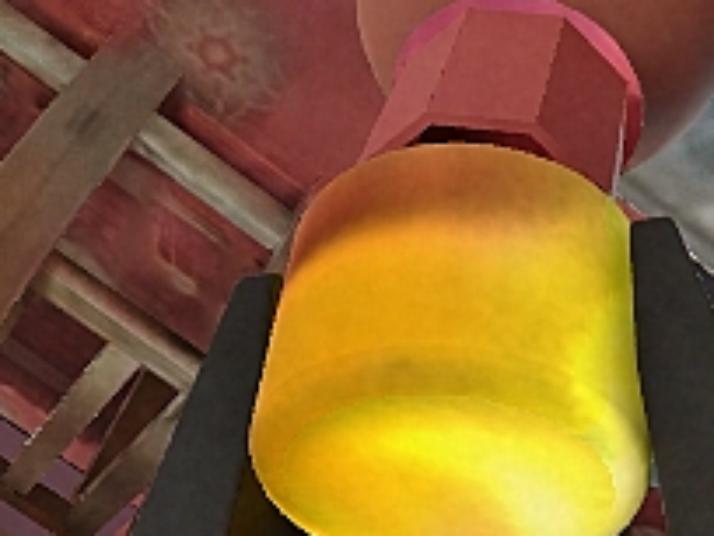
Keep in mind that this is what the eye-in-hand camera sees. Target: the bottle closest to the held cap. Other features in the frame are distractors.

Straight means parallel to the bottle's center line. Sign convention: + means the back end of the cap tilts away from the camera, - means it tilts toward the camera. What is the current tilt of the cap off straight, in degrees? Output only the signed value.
+6
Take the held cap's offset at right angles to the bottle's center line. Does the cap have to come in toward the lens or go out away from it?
out
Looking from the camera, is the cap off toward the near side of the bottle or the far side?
Near side
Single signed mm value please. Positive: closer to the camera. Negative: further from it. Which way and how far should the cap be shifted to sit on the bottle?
-2.6
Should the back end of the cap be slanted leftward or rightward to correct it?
It should be slanted leftward.
